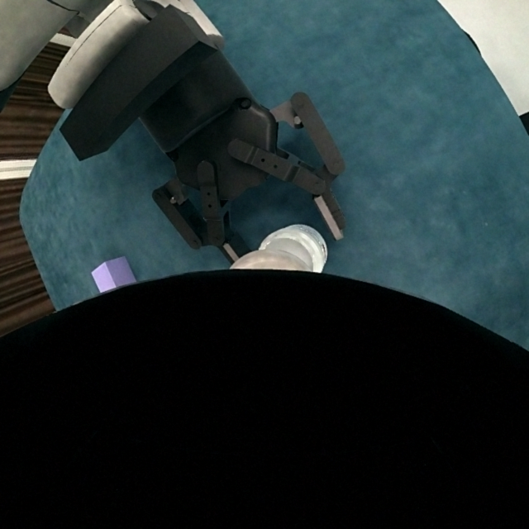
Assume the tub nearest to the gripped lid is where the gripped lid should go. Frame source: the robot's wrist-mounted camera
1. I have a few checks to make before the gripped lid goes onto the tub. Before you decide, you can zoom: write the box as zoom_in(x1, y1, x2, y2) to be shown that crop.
zoom_in(180, 190, 360, 370)
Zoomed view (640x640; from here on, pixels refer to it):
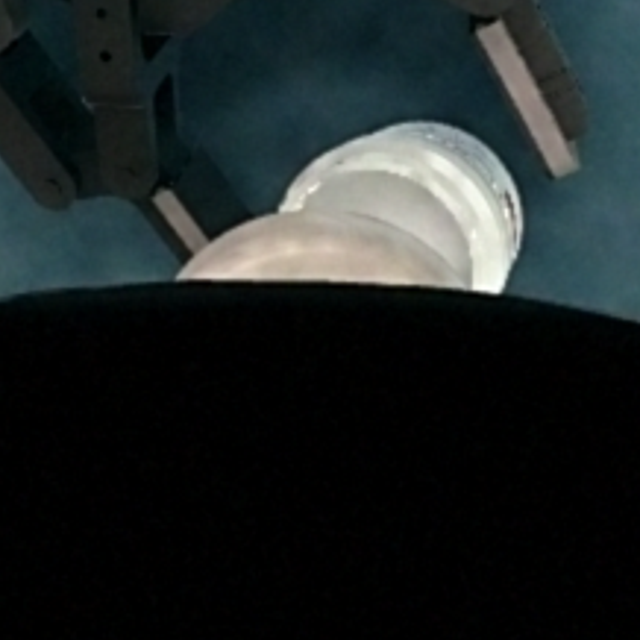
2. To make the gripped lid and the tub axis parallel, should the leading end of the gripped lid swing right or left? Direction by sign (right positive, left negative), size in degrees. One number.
18.7
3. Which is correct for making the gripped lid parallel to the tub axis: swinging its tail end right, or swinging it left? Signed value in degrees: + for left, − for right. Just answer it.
18.7
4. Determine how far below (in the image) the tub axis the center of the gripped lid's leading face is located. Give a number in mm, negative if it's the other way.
6.4
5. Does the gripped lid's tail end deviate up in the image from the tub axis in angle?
No
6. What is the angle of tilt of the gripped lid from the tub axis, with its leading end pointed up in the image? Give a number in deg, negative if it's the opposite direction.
3.2
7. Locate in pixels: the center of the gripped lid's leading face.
(317, 373)
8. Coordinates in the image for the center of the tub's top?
(372, 270)
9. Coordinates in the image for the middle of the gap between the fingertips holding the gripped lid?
(317, 398)
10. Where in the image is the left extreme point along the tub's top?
(267, 260)
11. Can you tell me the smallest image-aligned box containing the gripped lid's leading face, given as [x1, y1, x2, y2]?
[147, 208, 486, 516]
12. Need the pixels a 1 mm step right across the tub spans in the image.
4.9
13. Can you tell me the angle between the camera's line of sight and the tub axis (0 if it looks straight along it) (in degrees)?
21.8 degrees
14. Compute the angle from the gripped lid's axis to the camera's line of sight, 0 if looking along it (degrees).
25.2 degrees
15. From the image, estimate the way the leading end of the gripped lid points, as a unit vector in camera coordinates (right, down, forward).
[0.02, -0.32, 0.95]
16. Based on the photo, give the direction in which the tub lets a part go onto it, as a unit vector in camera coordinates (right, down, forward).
[0.34, -0.25, 0.91]
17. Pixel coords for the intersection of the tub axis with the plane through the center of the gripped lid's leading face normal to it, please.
(305, 334)
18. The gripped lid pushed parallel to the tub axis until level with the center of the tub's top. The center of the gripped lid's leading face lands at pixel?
(381, 302)
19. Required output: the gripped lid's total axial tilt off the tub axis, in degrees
19.0 degrees
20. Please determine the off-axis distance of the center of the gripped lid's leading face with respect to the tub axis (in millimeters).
6.8 mm
